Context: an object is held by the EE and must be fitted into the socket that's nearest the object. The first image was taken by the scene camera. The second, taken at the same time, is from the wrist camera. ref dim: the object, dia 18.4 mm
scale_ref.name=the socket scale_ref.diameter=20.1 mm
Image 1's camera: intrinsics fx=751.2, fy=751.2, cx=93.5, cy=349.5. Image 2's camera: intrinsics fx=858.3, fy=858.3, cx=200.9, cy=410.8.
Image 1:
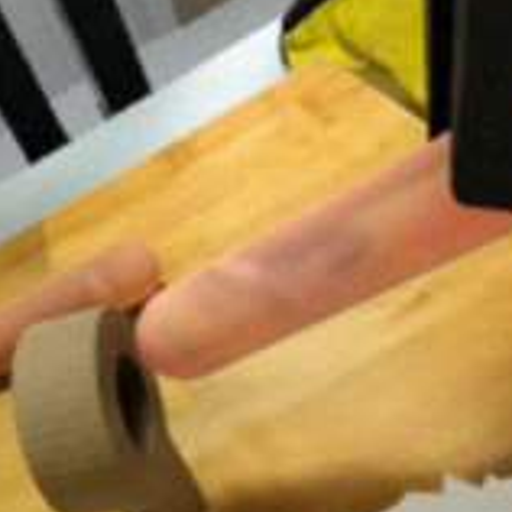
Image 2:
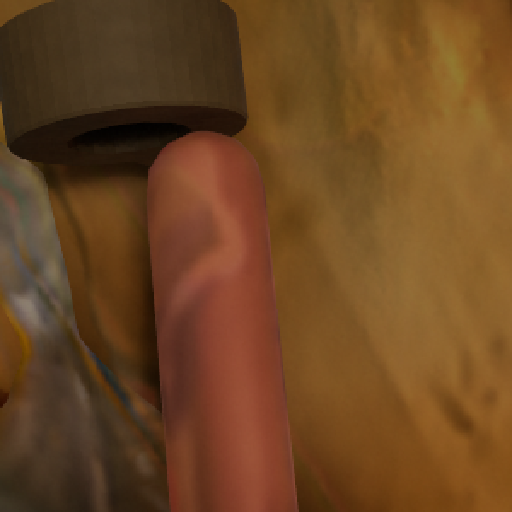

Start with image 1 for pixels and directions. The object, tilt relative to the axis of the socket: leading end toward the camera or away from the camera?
Away
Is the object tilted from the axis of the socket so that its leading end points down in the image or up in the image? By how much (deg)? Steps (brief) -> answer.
Leading end at [144, 353]
50 mm back along its center line: [385, 230]
If it were straight, that would be at [408, 288]
The difference has a component of 58.0 px up in the image
At about 5.8 px/mm, that's 58.0 / 5.8 = 10.0 mm
Its tail end leans asin(10.0 / 50) = 12° that way, so its leading end points down in the image
Answer: 12° down
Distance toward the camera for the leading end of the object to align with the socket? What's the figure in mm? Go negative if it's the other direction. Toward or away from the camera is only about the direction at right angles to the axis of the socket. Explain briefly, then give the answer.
Image 1: leading end at [144, 353], socket at [135, 403]
Image 2: leading end at [199, 136], socket at [129, 138]
Let g be the gap along the axis, d the offset away from image 1's camera, and s the offset downward in image 1
s ≈ -9.1 mm
In image 1 it looks 3.8 mm out along the axis: 0.96 g + 0.3 d + 0.01 s = 3.8
In image 2 it looks 11.2 mm across the axis (right is positive): 0.85 d - 0.53 s = 11.2
Solving: g = 1.7 mm, d = 7.5 mm
Answer: 7.5
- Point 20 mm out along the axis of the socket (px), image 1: [238, 380]
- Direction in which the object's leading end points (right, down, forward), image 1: [-0.77, 0.41, 0.48]
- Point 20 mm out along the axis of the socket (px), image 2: [145, 262]
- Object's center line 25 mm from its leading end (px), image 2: [213, 286]
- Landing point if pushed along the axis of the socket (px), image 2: [198, 125]
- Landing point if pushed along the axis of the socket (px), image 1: [135, 355]
